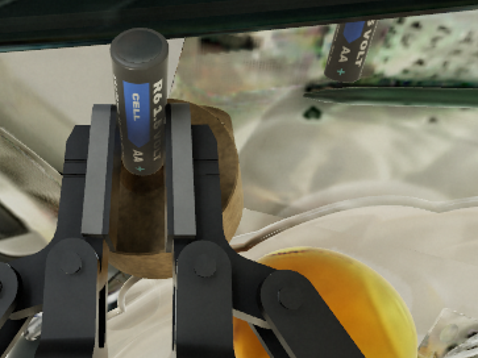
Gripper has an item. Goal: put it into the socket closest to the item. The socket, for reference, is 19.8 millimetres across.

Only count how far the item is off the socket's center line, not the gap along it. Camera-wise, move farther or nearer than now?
Farther
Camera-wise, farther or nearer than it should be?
Nearer
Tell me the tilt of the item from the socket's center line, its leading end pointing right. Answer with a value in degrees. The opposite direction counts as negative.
-12
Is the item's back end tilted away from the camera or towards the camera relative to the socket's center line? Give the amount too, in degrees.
towards, 5°
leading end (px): [143, 159]
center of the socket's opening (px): [145, 167]
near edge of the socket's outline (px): [155, 189]
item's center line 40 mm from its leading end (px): [140, 74]
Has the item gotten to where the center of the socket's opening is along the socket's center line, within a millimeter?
no
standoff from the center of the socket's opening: 8.7 mm
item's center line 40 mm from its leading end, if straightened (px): [104, 78]
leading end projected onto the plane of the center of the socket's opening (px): [149, 172]
